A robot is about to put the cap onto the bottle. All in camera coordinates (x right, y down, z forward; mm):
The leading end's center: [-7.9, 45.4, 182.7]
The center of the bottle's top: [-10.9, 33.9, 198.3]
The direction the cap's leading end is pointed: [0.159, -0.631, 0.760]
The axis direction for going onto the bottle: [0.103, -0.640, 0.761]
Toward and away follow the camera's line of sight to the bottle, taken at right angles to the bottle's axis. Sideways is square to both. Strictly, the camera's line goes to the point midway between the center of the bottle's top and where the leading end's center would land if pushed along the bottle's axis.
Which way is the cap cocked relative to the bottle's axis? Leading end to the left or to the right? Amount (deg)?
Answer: 3° right

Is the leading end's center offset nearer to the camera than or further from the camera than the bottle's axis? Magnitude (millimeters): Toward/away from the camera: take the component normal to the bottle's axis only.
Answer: 1.9 mm nearer

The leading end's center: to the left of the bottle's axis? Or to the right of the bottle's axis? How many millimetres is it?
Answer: 4.8 mm right
